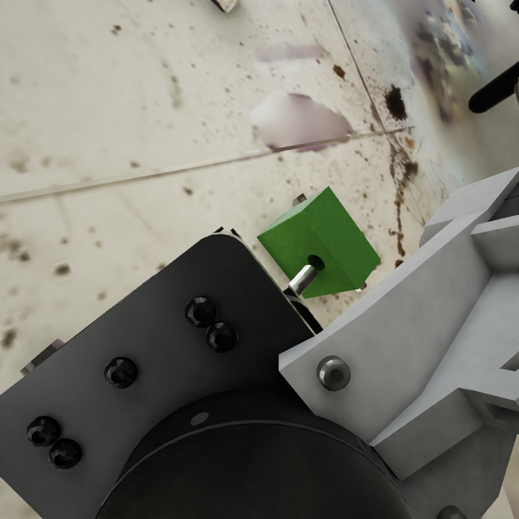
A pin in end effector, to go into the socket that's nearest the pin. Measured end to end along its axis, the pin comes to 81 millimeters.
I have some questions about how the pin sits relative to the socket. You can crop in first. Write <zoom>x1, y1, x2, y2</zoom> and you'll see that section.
<zoom>280, 230, 380, 330</zoom>
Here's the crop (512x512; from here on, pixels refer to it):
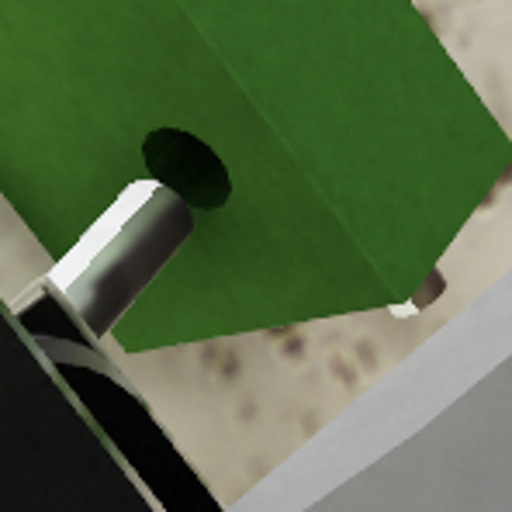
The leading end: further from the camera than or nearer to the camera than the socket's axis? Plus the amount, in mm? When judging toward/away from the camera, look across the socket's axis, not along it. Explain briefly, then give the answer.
Leading end at (159, 211), socket at (186, 168)
Gap along the axis ≈ 1.5 mm
Pushed straight in, it lands at (166, 203)
Its miss has a component of 39.4 px further from the camera
Scale that way ≈ 5.13 px/mm
Offset = 39.4 / 5.13 = 7.7 mm
Answer: Further, 7.7 mm
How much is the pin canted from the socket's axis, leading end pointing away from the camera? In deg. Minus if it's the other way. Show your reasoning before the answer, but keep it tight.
Leading end at (159, 211)
10 mm back along its center line: (114, 262)
If it were straight, that would be at (112, 264)
The difference has a component of 3.3 px nearer to the camera
At about 4.76 px/mm, that's 3.3 / 4.76 = 0.7 mm
Its back end leans asin(0.7 / 10) = 4° that way, so its leading end points further from the camera
Answer: 4
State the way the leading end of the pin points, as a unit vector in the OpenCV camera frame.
[0.60, -0.56, 0.57]
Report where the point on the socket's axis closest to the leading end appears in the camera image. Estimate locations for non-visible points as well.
(179, 176)
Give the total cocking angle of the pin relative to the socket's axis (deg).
4 degrees
